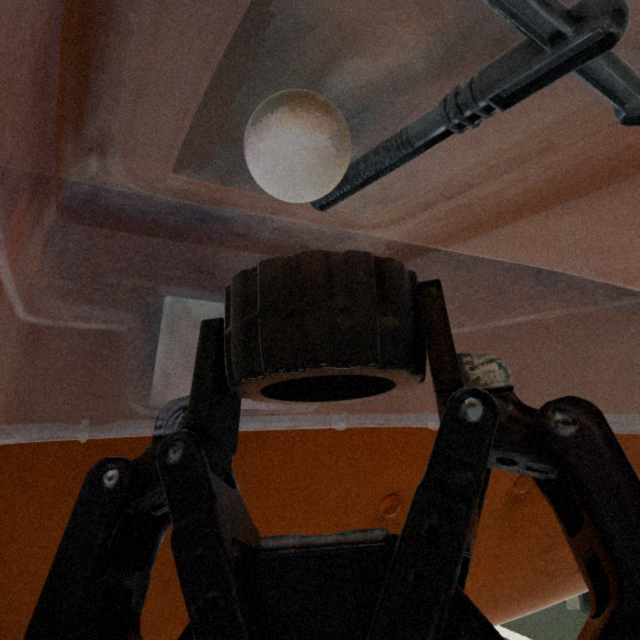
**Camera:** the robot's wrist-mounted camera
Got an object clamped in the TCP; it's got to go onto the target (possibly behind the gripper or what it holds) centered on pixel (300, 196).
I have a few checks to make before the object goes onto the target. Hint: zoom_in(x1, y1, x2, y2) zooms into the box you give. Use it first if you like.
zoom_in(210, 180, 490, 460)
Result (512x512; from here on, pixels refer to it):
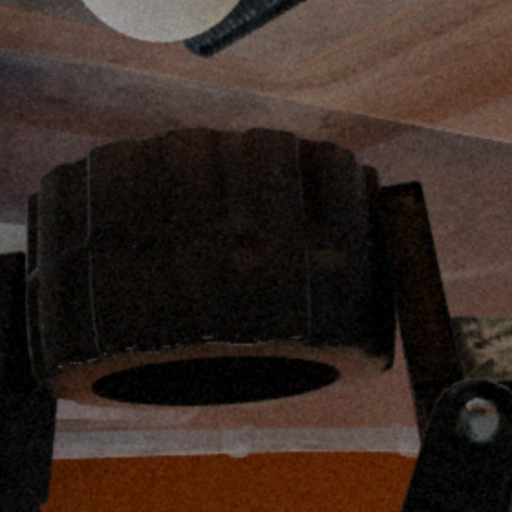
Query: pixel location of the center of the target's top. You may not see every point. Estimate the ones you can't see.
[164, 29]
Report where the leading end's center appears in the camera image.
[205, 204]
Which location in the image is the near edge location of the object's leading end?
[204, 121]
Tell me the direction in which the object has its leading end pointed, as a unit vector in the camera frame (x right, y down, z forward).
[-0.05, -0.94, 0.33]
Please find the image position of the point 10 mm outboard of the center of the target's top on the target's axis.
[167, 80]
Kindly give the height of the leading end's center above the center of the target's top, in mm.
34 mm
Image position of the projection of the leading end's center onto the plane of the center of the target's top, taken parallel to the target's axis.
[195, 28]
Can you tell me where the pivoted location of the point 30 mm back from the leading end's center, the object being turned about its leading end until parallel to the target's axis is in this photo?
[214, 377]
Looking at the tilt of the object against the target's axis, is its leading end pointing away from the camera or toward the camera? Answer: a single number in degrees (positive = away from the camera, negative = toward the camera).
6.4
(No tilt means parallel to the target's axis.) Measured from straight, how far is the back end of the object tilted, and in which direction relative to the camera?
6.4°, toward the camera
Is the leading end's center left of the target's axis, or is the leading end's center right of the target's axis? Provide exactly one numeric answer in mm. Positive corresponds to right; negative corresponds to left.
6
